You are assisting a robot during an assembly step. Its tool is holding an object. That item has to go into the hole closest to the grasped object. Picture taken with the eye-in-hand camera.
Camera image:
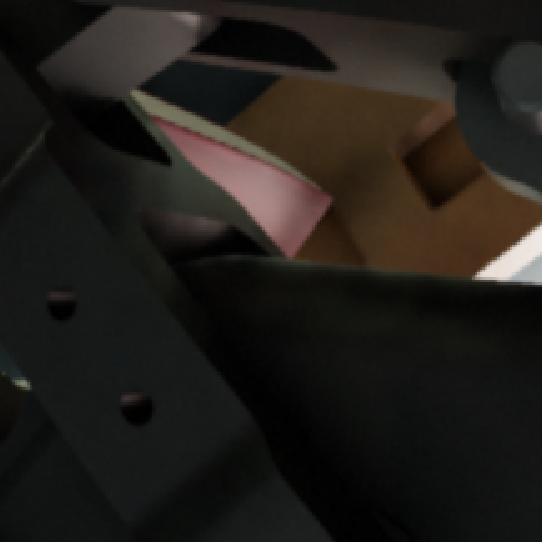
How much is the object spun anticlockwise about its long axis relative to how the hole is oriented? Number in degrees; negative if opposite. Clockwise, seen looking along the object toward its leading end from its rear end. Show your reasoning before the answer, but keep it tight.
Across its leading end, its midline runs from (239, 277) to (309, 180)
Matched to the hole, that would run from (229, 265) to (321, 192)
So it's rolled about 18° anticlockwise
Answer: 18

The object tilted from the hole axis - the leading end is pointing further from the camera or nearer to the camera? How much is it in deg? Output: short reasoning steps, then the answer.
If it were straight, the object would be seen about 33° from end-on
It's seen about 31° from end-on
Its rear end leans 33 - 31 = 2° nearer to the camera, so its leading end points further from the camera
Answer: Further, 2°

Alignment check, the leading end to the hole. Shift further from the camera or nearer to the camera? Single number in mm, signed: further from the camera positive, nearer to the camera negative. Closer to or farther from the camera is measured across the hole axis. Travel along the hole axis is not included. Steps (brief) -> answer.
Leading end at (274, 229), hole at (296, 268)
Gap along the axis ≈ 19.9 mm
Pushed straight in, it lands at (308, 244)
Its miss has a component of 2.3 px nearer to the camera
Scale that way ≈ 3.01 px/mm
Offset = 2.3 / 3.01 = 0.8 mm
Answer: 0.8

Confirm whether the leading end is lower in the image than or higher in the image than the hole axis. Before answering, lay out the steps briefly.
Leading end at (274, 229), hole at (296, 268)
Gap along the axis ≈ 19.9 mm
Pushed straight in, it lands at (308, 244)
Its miss has a component of 26.5 px toward the top of the picture
Scale that way ≈ 3.49 px/mm
Offset = 26.5 / 3.49 = 7.6 mm
Answer: Higher

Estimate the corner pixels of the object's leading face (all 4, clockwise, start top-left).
(285, 161), (335, 199), (262, 299), (217, 257)

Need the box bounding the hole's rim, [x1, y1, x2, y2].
[231, 196, 368, 339]

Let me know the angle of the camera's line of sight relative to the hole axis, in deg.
30°

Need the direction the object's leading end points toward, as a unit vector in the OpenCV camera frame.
[0.55, 0.23, 0.80]

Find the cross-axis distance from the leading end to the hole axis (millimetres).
7.6 mm
